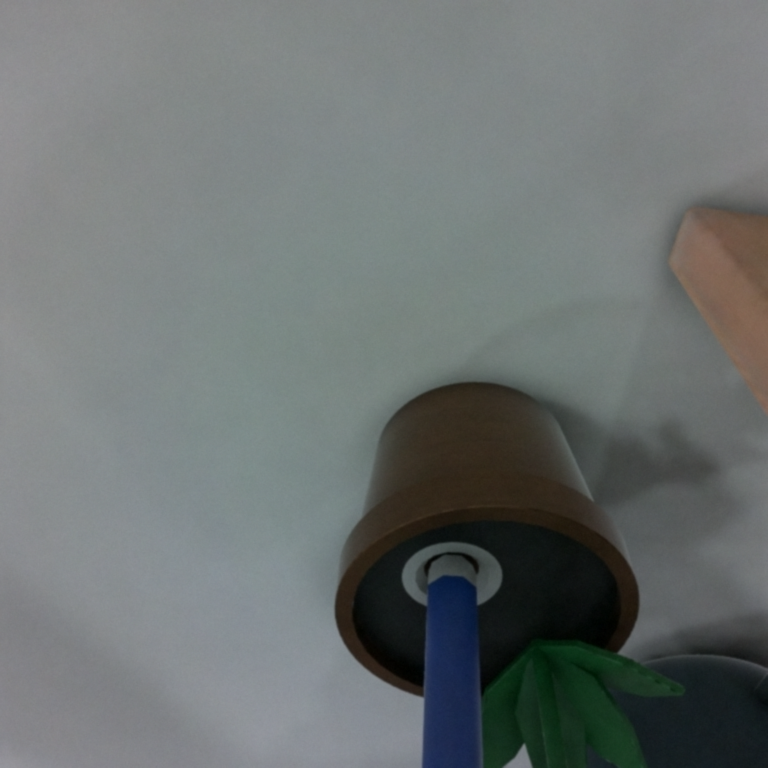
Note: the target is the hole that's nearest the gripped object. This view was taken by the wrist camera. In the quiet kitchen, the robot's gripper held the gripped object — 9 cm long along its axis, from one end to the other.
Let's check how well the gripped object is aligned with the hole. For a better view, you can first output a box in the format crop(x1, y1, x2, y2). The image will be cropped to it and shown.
crop(320, 480, 590, 750)
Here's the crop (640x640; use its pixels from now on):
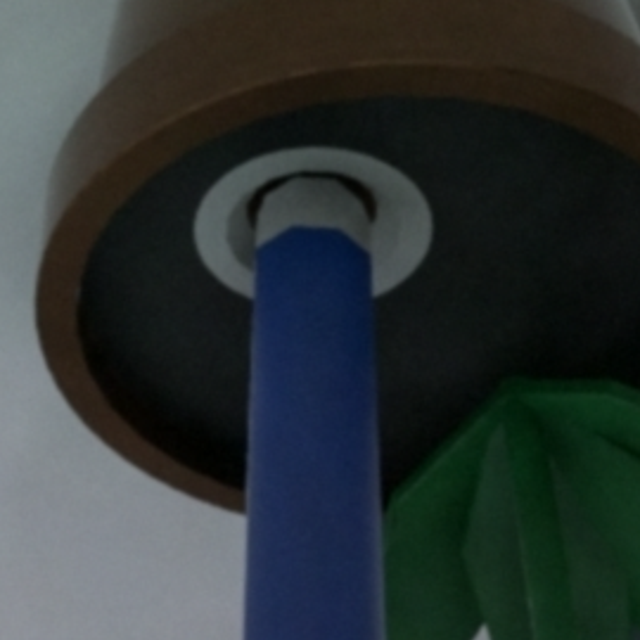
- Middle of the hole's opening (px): (312, 231)
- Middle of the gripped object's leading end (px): (312, 210)
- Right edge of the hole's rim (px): (394, 228)
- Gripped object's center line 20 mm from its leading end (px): (312, 386)
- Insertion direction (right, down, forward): [0.03, -0.57, 0.82]
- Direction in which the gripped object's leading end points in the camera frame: [0.07, -0.53, 0.85]
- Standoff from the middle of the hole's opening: 1.4 mm
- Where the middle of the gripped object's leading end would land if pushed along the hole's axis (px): (311, 198)
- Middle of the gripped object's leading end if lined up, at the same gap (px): (313, 243)

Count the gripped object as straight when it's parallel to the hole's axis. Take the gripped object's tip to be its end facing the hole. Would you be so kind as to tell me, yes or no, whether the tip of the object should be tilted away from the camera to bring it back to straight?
No

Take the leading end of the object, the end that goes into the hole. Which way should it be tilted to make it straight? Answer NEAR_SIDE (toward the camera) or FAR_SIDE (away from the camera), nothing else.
NEAR_SIDE

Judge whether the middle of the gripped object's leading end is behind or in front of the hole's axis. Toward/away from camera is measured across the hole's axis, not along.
In front

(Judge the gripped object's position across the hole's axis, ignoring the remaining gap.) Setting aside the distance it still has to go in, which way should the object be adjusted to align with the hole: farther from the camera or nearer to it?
Farther
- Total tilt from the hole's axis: 4°
